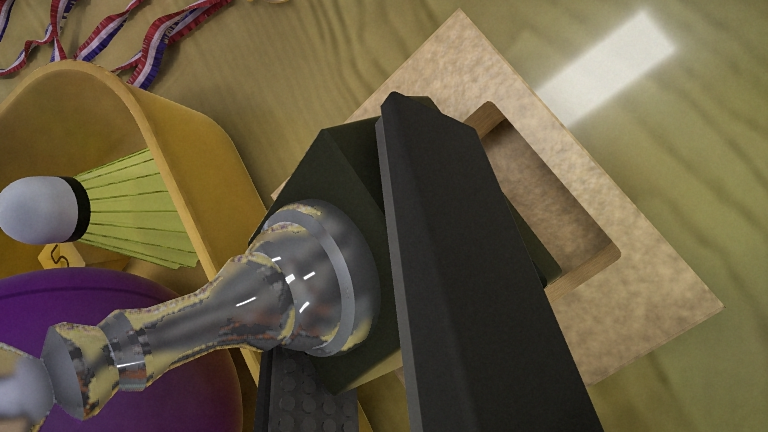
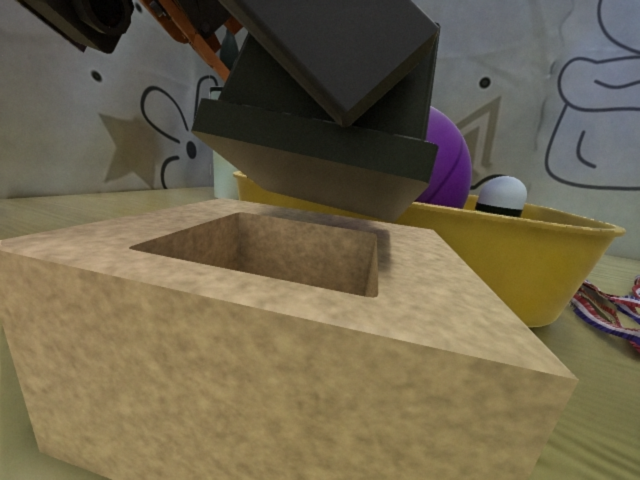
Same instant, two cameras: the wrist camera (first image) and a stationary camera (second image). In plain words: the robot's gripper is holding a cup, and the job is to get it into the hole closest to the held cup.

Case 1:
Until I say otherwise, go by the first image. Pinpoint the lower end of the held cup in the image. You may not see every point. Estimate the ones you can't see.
(428, 234)

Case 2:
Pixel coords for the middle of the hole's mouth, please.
(481, 230)

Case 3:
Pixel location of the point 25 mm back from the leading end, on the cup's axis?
(360, 260)

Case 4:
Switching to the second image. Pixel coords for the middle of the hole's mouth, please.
(282, 239)

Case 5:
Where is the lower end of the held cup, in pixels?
(317, 188)

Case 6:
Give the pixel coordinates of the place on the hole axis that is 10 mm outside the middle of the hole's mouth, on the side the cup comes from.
(285, 203)

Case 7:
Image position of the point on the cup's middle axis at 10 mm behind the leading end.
(326, 155)

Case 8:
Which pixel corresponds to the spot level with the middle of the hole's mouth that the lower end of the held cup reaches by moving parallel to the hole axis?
(312, 235)

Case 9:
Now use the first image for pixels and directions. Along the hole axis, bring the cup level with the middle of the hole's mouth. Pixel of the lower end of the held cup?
(443, 229)

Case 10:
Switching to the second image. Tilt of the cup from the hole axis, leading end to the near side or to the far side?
near side

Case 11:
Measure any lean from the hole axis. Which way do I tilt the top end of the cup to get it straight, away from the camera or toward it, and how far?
Toward the camera, 19 degrees

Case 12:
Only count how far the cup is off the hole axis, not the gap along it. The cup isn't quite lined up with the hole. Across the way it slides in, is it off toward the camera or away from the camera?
away

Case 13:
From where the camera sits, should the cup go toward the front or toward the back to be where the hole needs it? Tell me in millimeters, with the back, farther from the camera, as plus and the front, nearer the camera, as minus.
-6 mm

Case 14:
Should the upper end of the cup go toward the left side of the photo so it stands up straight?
Yes

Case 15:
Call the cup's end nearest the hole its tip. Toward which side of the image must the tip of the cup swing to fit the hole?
Right

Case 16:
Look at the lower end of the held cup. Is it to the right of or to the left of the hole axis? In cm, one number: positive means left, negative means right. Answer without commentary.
-0.8

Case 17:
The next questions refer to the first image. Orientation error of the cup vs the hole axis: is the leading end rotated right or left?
right

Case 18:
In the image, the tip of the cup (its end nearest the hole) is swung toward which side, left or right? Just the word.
right
